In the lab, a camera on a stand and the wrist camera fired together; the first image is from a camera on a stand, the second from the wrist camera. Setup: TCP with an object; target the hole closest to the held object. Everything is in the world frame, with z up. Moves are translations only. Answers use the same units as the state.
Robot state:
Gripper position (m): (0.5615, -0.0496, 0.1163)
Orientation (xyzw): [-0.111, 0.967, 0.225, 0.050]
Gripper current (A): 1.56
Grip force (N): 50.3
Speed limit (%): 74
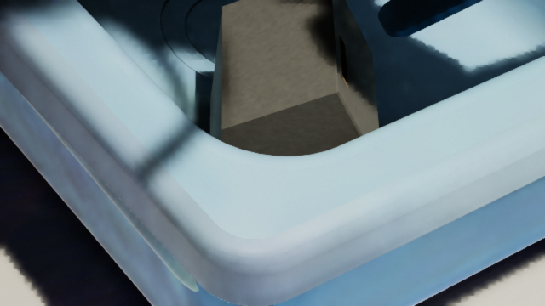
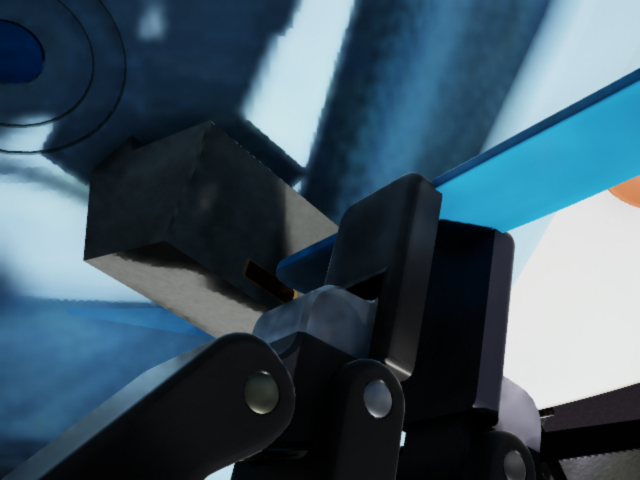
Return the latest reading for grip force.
50.3 N
